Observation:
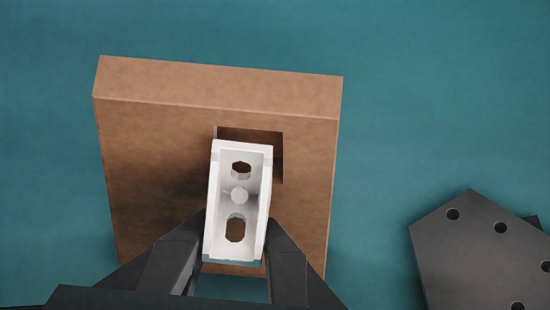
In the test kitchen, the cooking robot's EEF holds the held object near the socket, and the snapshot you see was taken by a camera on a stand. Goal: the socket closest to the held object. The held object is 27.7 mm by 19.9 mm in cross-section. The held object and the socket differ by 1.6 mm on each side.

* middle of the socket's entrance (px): (248, 155)
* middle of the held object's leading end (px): (241, 166)
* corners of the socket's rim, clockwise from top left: (211, 125), (284, 132), (282, 184), (213, 177)
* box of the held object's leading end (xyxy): [210, 138, 274, 193]
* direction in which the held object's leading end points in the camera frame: [0.10, -0.83, 0.56]
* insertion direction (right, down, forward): [0.10, -0.84, 0.54]
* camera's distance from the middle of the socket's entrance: 45.7 cm
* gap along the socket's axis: 6.0 mm
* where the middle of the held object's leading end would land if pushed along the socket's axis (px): (243, 150)
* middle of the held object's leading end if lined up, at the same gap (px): (246, 171)

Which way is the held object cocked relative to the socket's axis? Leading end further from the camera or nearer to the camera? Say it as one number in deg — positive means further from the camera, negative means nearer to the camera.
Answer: 1

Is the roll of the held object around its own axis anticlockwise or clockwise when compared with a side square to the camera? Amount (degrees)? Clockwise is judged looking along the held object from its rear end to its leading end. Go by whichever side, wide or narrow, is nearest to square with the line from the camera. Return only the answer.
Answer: 3° anticlockwise

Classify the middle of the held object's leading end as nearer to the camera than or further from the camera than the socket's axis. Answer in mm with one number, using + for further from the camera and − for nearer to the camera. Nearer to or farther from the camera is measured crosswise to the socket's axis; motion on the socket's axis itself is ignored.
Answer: -2.5

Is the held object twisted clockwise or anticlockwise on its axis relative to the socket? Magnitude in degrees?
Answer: 2° clockwise

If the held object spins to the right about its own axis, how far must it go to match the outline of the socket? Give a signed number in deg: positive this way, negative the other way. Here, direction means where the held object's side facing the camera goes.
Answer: -2
